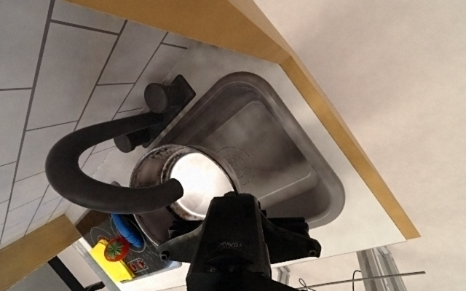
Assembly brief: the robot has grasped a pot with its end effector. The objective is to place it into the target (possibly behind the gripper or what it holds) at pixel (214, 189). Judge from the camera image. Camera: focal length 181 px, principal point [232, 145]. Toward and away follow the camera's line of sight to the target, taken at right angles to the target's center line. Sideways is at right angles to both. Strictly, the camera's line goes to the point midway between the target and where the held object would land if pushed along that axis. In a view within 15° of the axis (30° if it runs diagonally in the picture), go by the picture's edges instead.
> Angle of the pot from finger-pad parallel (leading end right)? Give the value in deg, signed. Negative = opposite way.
11
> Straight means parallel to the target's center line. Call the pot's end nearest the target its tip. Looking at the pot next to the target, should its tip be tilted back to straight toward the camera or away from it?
Its tip should be tilted back toward the camera.
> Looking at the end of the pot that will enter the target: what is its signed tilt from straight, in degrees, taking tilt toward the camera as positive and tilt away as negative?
-12°
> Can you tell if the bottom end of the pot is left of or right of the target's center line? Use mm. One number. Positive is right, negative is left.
-15
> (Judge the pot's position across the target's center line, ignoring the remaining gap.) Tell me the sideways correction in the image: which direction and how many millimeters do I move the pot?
Right, 15 mm
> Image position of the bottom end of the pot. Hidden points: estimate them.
[201, 185]
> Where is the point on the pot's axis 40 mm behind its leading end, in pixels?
[184, 202]
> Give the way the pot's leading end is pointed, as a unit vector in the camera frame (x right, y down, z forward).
[0.24, -0.21, 0.95]
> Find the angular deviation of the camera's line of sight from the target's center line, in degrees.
44 degrees
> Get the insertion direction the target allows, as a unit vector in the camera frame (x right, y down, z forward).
[0.38, -0.34, 0.86]
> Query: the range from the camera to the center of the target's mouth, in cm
22.9 cm
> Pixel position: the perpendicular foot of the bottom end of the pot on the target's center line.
[210, 194]
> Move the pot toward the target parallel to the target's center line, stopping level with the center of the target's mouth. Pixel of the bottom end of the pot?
[205, 180]
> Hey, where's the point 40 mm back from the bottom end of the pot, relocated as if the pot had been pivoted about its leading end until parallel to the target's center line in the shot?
[179, 206]
